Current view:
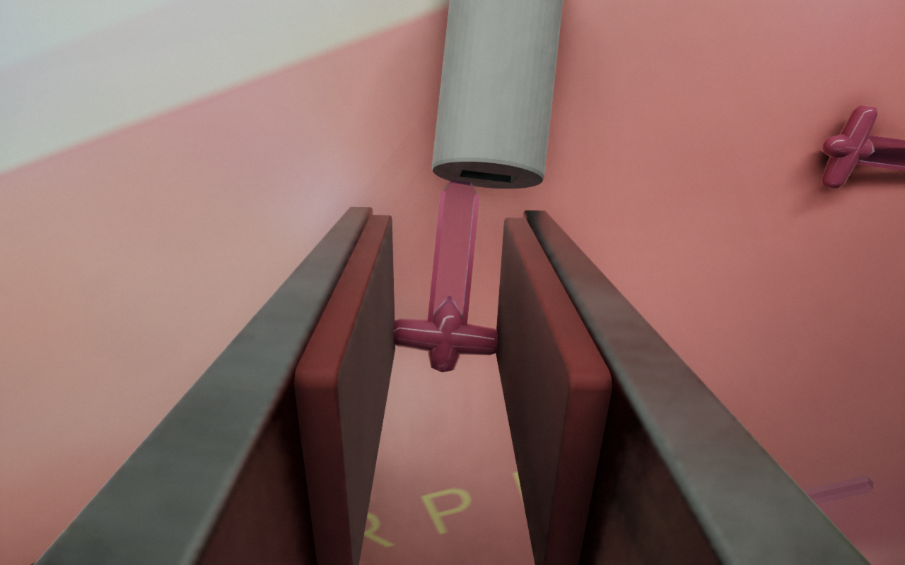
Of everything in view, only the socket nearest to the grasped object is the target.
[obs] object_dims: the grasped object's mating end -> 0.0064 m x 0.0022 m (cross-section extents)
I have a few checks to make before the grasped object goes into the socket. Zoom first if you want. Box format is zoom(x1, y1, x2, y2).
zoom(290, 80, 620, 410)
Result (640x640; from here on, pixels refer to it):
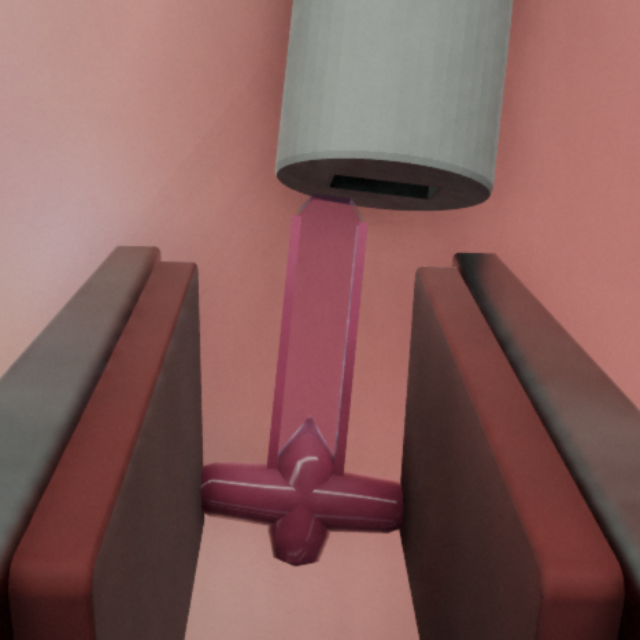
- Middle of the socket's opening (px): [382, 187]
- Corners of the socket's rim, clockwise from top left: [334, 174], [438, 187], [427, 199], [329, 187]
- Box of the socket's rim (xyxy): [329, 174, 438, 199]
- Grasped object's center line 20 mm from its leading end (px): [308, 432]
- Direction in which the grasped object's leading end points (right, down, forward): [0.10, -0.99, 0.04]
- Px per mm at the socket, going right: 10.7
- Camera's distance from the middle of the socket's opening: 9.0 cm
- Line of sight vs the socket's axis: 77°
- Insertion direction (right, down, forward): [0.11, -0.99, 0.00]
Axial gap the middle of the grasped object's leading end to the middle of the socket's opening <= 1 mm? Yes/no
No
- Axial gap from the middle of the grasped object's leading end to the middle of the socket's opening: 0.0032 m
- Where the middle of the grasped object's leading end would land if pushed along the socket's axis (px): [335, 162]
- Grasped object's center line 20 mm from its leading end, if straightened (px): [306, 432]
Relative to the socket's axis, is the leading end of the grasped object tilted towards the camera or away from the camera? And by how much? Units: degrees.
2° away
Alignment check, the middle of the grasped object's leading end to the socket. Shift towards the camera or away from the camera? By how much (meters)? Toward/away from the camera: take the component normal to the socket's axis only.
0.0077 m away
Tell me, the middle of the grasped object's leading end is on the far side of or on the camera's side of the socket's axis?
Camera's side
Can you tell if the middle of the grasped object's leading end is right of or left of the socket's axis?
Left
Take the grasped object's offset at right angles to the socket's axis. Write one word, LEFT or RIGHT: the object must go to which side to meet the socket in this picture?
RIGHT
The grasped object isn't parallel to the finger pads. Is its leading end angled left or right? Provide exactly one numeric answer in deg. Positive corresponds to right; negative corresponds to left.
5
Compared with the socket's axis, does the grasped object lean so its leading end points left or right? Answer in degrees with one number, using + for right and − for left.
-1
